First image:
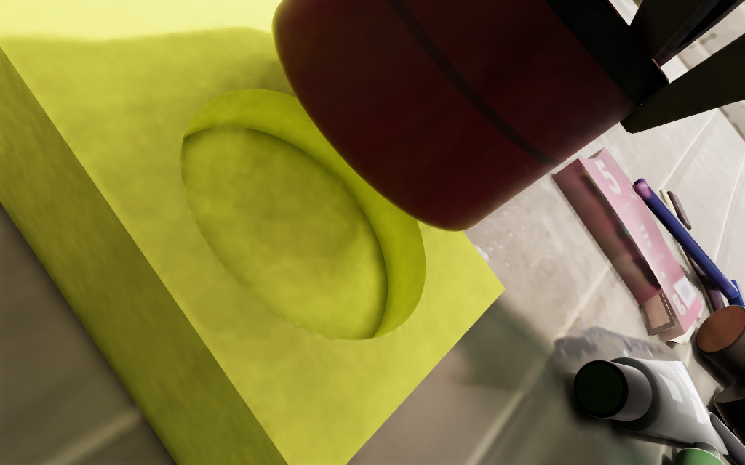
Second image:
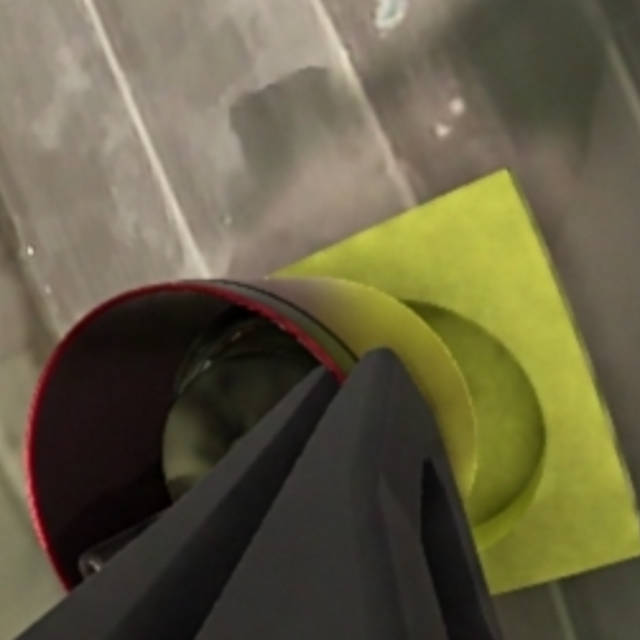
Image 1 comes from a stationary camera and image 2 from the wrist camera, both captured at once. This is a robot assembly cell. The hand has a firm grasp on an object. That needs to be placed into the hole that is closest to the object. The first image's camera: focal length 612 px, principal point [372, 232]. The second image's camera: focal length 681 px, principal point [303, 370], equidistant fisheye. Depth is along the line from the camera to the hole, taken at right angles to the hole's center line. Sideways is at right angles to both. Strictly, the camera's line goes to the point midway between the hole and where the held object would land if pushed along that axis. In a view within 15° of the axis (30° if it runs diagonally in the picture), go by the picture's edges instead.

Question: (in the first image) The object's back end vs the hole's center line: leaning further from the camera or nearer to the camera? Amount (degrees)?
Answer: Further, 9°
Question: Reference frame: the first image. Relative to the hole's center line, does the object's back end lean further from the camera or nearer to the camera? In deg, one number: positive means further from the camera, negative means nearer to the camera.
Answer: 9
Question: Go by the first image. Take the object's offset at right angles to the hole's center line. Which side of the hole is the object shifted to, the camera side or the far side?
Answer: The far side, 14.1 mm.
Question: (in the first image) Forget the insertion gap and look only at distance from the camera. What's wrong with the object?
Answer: Too far from the camera.
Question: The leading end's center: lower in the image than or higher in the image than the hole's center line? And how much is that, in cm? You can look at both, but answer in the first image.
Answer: Higher, 0.48 cm
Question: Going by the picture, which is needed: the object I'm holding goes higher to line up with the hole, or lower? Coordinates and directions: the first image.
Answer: lower
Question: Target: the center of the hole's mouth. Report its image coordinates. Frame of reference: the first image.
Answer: [318, 204]
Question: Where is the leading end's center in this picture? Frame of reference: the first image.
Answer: [381, 116]
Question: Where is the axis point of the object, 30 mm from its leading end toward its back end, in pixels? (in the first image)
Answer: [482, 25]
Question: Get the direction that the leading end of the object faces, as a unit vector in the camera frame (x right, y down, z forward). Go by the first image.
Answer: [-0.70, 0.55, 0.46]
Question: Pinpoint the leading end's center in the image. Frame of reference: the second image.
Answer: [320, 437]
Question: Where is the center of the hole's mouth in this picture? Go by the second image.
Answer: [399, 443]
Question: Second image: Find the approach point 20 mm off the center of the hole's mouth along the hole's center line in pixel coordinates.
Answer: [378, 479]
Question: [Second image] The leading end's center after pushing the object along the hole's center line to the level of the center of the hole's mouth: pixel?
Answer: [348, 405]
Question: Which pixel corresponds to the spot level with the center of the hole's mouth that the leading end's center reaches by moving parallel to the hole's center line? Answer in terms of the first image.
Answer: [330, 166]
